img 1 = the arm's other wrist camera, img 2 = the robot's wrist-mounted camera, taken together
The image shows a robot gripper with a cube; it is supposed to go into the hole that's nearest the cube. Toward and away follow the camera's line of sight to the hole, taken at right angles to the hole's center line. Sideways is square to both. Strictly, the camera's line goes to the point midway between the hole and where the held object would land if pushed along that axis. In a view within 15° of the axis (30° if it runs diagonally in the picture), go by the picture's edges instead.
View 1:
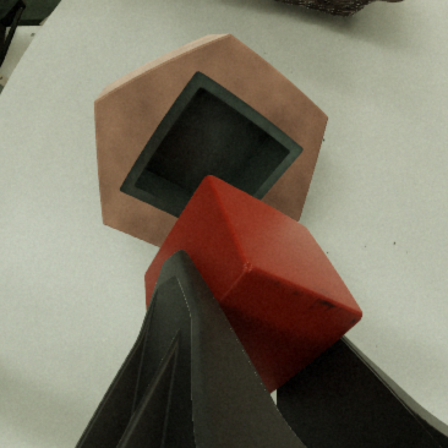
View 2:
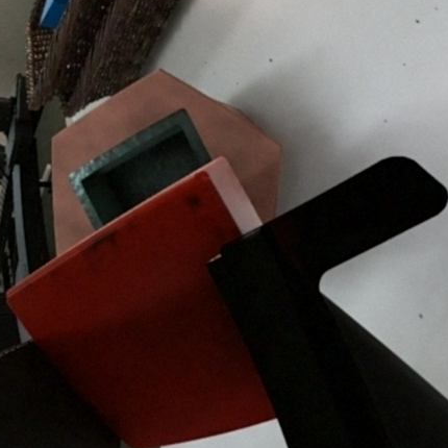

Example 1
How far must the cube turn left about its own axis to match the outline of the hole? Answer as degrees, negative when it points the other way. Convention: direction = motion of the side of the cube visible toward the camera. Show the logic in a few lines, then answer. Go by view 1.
Across its leading end, its midline runs from [194, 290] to [262, 201]
Matched to the hole, that would run from [191, 289] to [265, 203]
So it's rolled about 4° left
So: -4
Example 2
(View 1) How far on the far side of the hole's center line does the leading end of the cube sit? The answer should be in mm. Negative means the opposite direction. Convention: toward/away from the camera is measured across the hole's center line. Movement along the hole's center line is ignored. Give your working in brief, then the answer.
View 1: leading end at [225, 249], hole at [213, 165]
View 2: leading end at [195, 262], hole at [154, 207]
Let g be the gap along the axis, d the offset away from view 1's camera, and s the offset to the right in view 1
s ≈ -9.5 mm
In view 1 it looks 32.0 mm out along the axis: 0.43 g + 0.9 d + 0.07 s = 32.0
In view 2 it looks 0.1 mm out along the axis: 0.33 g - 0.69 d - 0.64 s = 0.1
Solving: g = 28.9 mm, d = 22.5 mm
So: 22.5
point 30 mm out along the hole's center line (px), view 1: [230, 197]
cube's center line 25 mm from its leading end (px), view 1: [241, 292]
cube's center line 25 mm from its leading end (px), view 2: [180, 298]
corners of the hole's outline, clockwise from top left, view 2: [79, 180], [179, 123], [236, 236], [133, 280]
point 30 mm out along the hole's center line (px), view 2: [129, 225]
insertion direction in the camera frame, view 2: [0.15, -0.26, 0.95]
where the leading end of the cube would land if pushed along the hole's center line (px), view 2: [205, 236]
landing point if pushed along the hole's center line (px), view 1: [212, 212]
